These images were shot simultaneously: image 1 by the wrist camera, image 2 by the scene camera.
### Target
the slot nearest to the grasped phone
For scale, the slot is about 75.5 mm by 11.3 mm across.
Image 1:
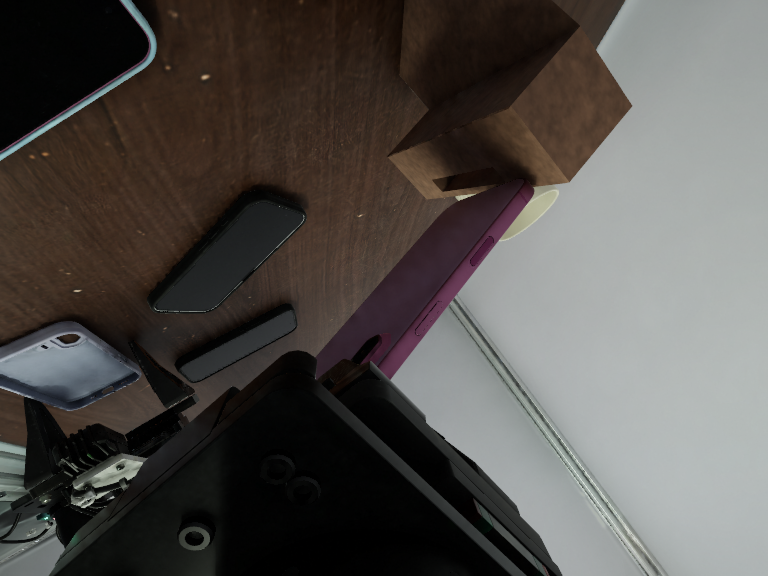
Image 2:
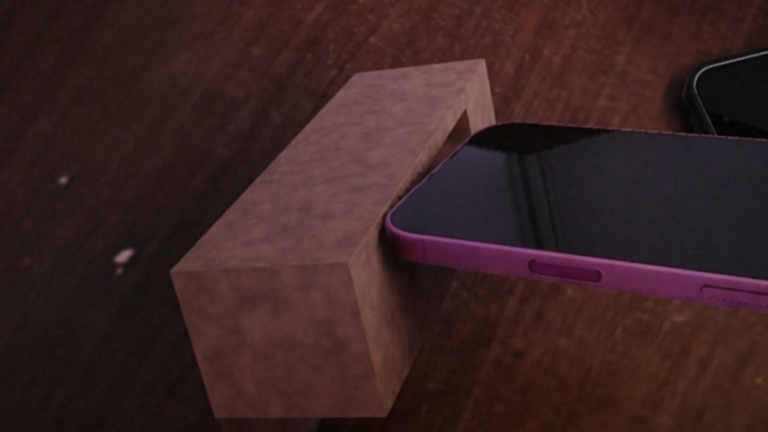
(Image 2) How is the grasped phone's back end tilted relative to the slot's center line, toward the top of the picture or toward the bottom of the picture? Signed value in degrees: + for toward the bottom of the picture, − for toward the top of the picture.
+9

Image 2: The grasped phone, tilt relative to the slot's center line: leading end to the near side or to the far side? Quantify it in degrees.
Far side, 10°

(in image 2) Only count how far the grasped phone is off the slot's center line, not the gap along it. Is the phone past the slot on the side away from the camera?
No

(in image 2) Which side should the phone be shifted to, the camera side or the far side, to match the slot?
The far side, 28.2 mm.

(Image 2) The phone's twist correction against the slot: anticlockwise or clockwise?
The twist correction is clockwise.

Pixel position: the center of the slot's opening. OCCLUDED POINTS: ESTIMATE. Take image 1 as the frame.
(464, 181)

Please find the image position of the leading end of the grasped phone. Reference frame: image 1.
(490, 194)

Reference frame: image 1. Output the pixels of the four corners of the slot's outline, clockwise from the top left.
(431, 179), (493, 166), (506, 182), (442, 191)

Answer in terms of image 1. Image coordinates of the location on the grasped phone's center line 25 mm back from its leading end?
(465, 224)

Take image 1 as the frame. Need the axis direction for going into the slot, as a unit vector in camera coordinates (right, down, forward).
[0.65, -0.75, 0.12]

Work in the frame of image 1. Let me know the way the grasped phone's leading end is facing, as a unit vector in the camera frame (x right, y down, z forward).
[0.61, -0.71, 0.36]

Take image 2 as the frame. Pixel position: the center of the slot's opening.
(441, 169)

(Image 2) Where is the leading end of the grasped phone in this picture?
(433, 181)

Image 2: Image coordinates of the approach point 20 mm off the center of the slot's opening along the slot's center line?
(506, 163)

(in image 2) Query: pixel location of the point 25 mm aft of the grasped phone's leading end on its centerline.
(517, 190)

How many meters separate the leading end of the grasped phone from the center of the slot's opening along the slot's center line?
0.0061 m

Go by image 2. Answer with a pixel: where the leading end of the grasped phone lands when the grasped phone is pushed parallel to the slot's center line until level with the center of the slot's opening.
(412, 183)

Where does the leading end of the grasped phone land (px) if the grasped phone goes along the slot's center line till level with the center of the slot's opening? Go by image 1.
(497, 186)
